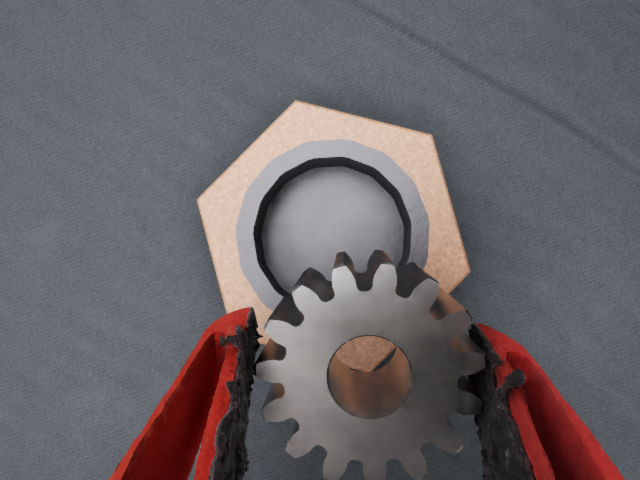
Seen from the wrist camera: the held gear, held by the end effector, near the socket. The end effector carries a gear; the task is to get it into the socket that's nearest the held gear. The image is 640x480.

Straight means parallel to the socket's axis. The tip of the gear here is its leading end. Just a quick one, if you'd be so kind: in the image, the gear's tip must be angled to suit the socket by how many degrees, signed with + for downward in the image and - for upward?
+5°
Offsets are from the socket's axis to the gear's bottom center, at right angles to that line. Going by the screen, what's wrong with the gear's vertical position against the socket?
It's low
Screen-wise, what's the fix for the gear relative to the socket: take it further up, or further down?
Take it further up on the screen.
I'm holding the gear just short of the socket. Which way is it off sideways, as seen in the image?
Right.
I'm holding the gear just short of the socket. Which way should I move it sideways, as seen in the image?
Left.
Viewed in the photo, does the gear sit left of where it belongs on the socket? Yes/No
No
